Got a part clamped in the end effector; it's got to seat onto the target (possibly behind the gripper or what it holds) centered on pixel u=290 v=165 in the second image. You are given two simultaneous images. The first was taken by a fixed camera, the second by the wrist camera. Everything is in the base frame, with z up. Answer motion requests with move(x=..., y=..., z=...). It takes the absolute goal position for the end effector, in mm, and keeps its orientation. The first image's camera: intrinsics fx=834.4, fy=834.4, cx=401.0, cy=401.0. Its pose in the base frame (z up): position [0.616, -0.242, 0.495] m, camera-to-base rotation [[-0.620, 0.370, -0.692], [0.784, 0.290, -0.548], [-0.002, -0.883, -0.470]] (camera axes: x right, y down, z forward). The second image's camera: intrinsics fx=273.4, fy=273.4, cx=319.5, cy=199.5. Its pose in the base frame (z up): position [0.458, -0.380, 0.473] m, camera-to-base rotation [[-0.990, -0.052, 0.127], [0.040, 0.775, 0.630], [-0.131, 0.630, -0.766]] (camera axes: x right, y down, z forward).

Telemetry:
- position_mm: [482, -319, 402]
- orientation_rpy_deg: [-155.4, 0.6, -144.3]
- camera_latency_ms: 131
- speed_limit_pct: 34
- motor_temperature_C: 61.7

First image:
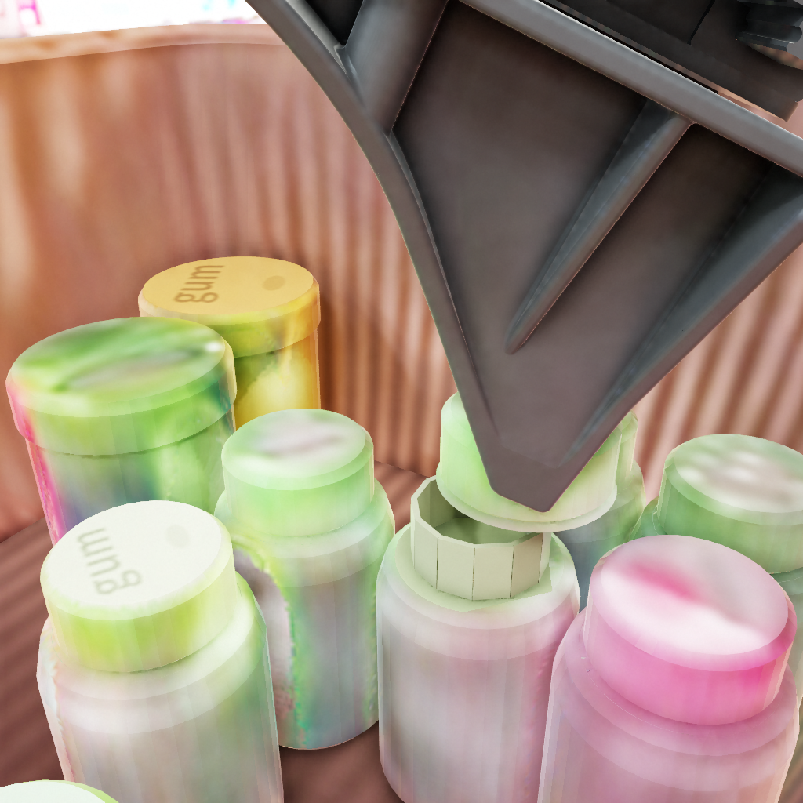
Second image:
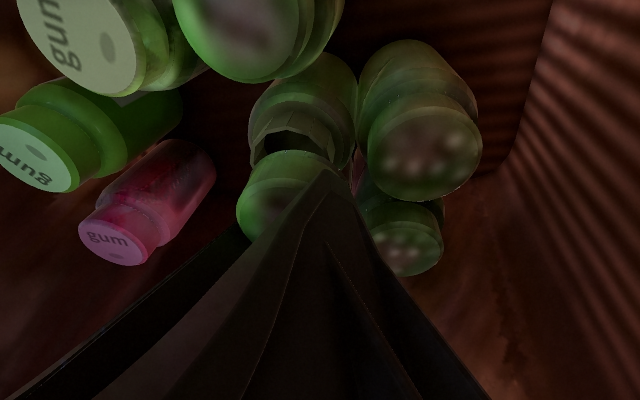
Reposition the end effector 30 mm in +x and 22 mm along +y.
move(x=512, y=-297, z=402)
